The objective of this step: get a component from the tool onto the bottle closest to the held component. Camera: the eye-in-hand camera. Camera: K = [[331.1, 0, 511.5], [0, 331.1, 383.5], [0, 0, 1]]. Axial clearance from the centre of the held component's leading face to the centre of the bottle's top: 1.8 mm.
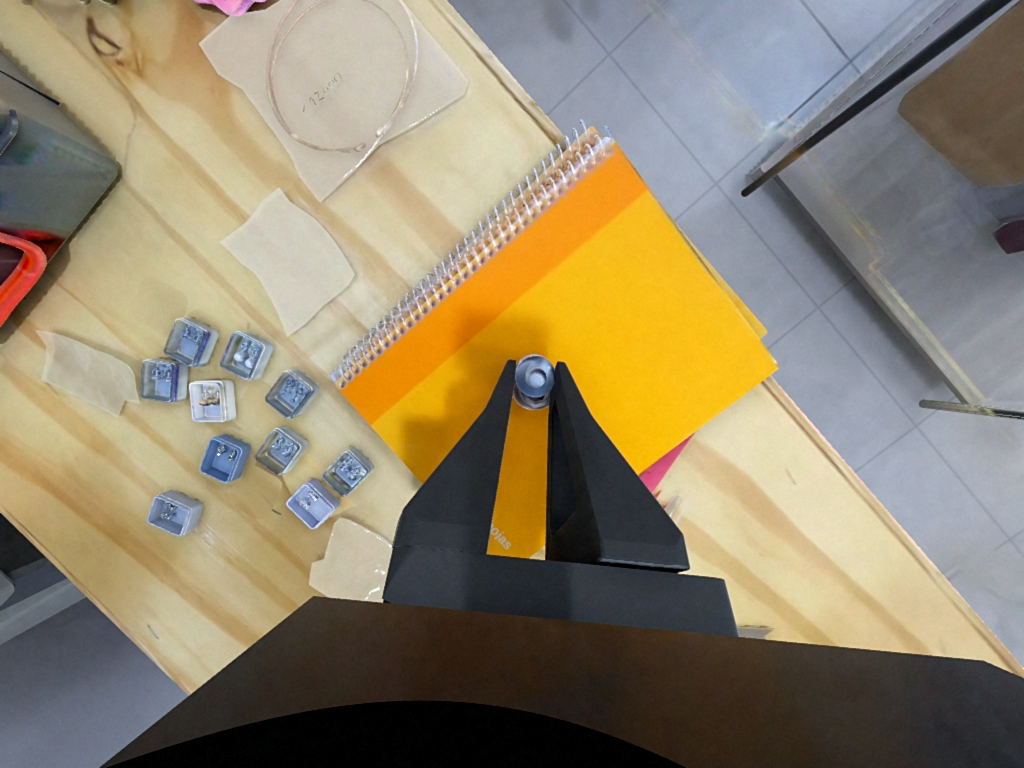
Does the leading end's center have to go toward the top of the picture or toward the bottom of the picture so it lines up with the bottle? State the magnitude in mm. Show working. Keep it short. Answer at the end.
Leading end at [534, 375], bottle at [536, 392]
Gap along the axis ≈ 1.8 mm
Pushed straight on, it lands at [534, 374]
Its miss has a component of 18.1 px toward the top of the picture
Scale that way ≈ 2.37 px/mm
Offset = 18.1 / 2.37 = 7.6 mm
Answer: down, 7.6 mm

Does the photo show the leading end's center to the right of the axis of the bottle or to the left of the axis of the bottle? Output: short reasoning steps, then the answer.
Leading end at [534, 375], bottle at [536, 392]
Gap along the axis ≈ 1.8 mm
Pushed straight on, it lands at [534, 374]
Its miss has a component of 2.6 px left
Scale that way ≈ 2.39 px/mm
Offset = 2.6 / 2.39 = 1.1 mm
Answer: left

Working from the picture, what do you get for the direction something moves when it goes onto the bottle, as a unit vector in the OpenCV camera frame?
[0.04, -0.10, 0.99]

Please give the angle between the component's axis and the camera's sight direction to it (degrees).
5°

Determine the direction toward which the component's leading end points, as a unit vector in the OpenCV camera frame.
[0.01, -0.08, 1.00]

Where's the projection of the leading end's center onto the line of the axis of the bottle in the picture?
[536, 393]
